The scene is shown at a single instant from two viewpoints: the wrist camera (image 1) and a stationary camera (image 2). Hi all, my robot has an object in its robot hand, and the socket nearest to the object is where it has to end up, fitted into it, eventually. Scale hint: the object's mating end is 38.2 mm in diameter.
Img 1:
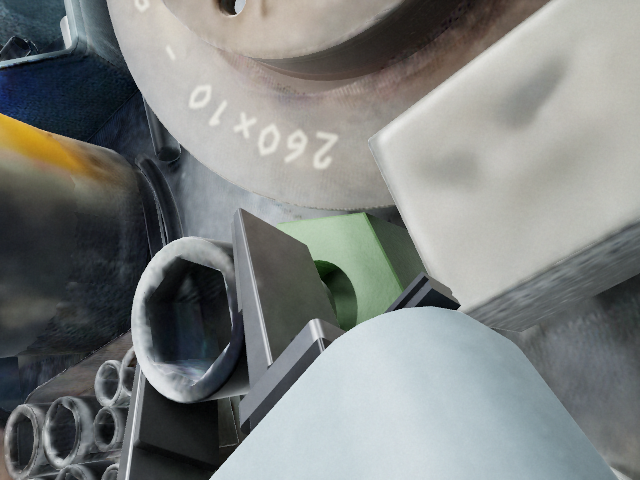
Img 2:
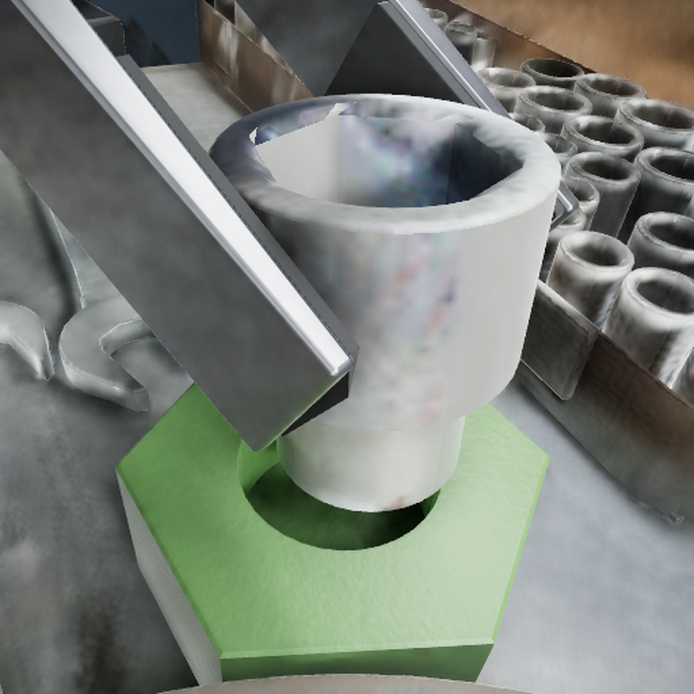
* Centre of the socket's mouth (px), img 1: (313, 311)
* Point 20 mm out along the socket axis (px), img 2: (348, 392)
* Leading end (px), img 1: (298, 317)
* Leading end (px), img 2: (367, 441)
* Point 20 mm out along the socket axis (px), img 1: (282, 307)
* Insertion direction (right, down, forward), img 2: [-0.08, 0.75, 0.66]
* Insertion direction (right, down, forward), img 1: [0.59, 0.18, 0.79]
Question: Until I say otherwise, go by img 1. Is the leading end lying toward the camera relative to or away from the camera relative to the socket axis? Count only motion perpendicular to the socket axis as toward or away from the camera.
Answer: Away
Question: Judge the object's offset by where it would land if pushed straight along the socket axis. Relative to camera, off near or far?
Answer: Far
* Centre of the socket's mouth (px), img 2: (341, 459)
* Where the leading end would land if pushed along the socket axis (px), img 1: (302, 318)
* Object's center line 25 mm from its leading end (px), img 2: (372, 347)
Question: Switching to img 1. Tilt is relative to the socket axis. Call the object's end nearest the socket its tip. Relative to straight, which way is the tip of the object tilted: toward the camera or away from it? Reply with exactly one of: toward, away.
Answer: away
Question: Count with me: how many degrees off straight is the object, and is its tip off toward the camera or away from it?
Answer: 3.4 degrees, away from the camera.
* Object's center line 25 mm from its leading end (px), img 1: (260, 318)
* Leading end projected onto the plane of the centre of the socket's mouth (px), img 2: (366, 448)
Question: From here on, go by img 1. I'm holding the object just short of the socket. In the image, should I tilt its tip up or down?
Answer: Down
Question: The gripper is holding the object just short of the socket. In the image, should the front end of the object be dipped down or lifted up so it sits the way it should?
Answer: down
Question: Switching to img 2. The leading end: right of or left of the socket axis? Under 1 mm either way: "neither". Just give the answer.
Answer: Right
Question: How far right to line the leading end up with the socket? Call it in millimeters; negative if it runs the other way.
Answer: -5.1
